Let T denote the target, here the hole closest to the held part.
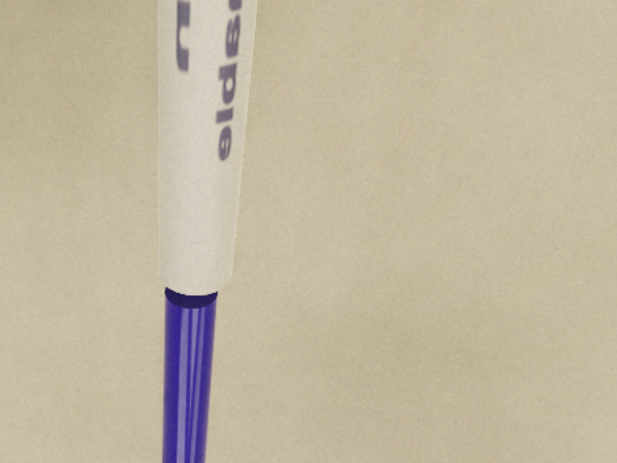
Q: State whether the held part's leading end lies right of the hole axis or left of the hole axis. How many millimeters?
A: 0 mm

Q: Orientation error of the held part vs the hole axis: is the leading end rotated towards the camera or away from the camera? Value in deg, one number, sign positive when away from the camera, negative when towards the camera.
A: 1.5

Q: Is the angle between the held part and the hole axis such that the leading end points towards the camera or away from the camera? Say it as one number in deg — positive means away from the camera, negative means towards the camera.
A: 1.5
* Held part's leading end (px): [191, 291]
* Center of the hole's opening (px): [195, 271]
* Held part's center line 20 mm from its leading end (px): [185, 412]
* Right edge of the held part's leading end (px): [217, 292]
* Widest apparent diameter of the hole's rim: 61 px
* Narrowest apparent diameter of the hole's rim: 39 px
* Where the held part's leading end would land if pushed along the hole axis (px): [191, 275]
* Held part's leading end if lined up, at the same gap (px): [194, 287]
